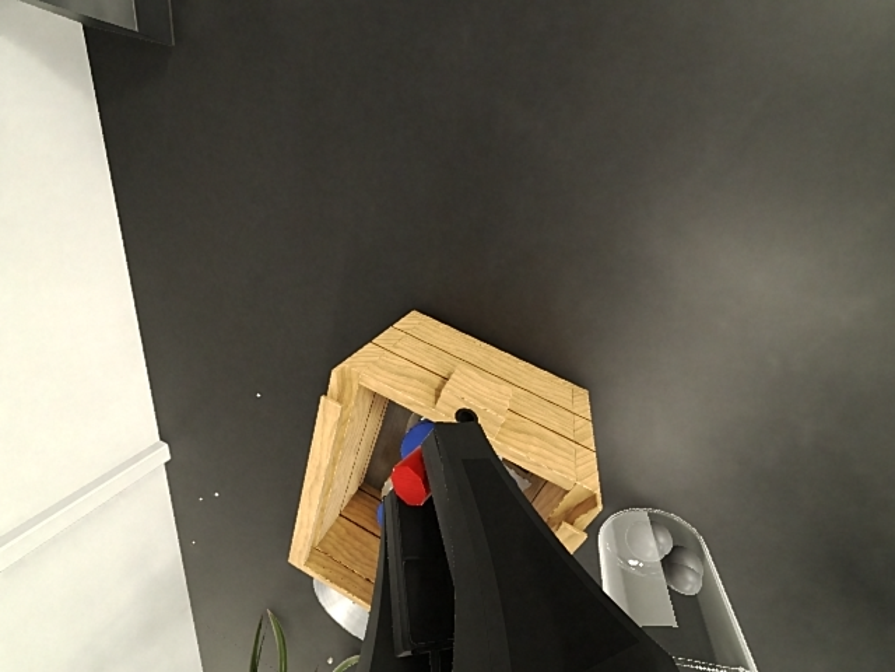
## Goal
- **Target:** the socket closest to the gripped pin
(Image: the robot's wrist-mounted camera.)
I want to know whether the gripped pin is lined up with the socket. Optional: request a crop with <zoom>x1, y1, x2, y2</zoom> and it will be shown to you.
<zoom>400, 360, 540, 500</zoom>
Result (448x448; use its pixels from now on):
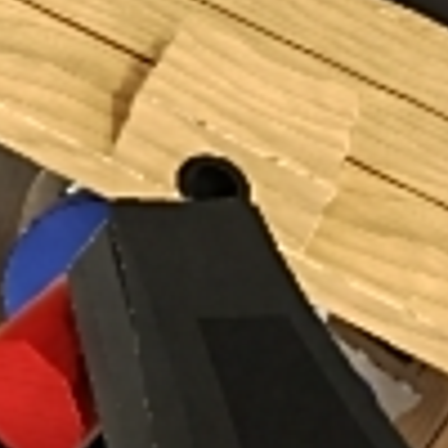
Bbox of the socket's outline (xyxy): [188, 165, 238, 209]
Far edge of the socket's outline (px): (205, 206)
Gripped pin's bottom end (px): (232, 206)
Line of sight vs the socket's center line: 38.2 degrees
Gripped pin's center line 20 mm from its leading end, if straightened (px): (193, 304)
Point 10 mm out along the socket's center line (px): (193, 231)
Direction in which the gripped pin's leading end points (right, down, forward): [0.53, -0.23, 0.82]
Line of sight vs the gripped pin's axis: 39.8 degrees
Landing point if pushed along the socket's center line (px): (235, 199)
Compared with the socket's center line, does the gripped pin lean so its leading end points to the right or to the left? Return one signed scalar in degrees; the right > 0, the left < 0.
+15.3
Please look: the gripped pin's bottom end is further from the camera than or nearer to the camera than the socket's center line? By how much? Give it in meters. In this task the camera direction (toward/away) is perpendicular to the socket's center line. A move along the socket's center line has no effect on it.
Further, 0.0001 m
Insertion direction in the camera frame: [0.31, -0.36, 0.88]
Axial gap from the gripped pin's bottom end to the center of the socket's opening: 0.0019 m
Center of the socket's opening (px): (213, 187)
